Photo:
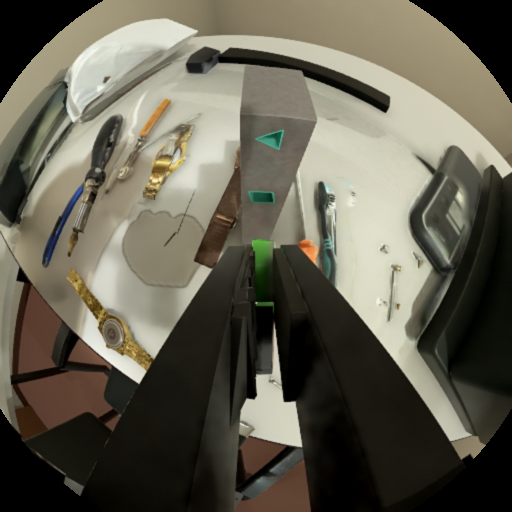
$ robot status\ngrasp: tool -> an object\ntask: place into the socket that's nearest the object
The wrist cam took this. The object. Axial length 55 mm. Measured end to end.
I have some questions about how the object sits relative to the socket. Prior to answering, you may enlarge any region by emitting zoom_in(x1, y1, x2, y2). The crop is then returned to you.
zoom_in(150, 130, 350, 330)
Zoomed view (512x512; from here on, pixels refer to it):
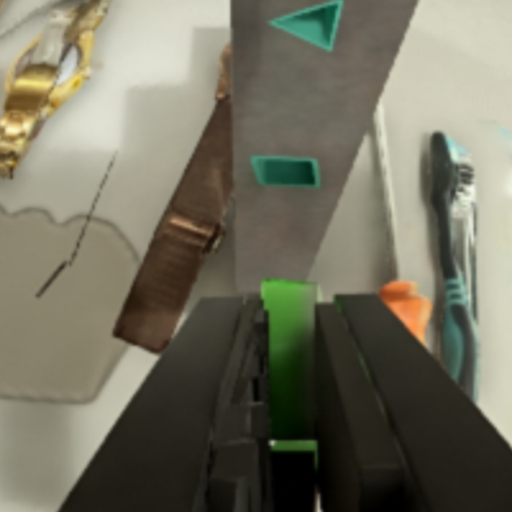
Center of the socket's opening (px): (287, 172)
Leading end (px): (293, 283)
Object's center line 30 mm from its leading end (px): (292, 470)
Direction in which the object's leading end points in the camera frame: [0.01, -0.98, 0.22]
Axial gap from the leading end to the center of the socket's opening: 24.2 mm
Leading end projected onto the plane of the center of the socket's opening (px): (291, 154)
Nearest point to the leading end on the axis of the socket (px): (288, 294)

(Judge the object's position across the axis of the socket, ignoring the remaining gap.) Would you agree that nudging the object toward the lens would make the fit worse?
Yes

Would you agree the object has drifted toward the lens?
Yes
